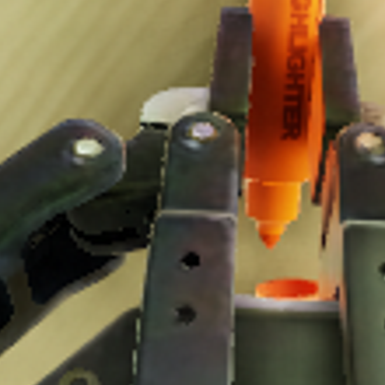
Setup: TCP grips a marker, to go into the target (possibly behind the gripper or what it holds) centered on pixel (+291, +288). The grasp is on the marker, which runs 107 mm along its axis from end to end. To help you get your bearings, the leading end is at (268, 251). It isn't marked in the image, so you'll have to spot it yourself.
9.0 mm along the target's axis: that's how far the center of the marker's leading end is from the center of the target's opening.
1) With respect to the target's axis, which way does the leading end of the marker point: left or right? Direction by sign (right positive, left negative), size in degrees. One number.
-5
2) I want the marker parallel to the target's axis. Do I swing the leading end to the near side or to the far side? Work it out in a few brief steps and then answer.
If it were straight, the marker would be seen about 74° from end-on
It's seen about 69° from end-on
Its back end leans 74 - 69 = 5° to the near side, so its leading end points to the far side
Answer: Near side
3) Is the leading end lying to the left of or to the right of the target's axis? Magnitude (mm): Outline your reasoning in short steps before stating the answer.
Leading end at (268, 251), target at (291, 288)
Gap along the axis ≈ 9.0 mm
Pushed straight in, it lands at (269, 288)
Its miss has a component of 21.2 px left
Scale that way ≈ 4.46 px/mm
Offset = 21.2 / 4.46 = 4.8 mm
Answer: 4.8 mm left
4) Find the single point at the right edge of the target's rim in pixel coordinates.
(318, 287)
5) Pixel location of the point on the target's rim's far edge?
(290, 280)
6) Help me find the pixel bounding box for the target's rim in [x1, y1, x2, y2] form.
[264, 280, 318, 297]
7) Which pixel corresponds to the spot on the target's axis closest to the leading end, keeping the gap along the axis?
(290, 250)
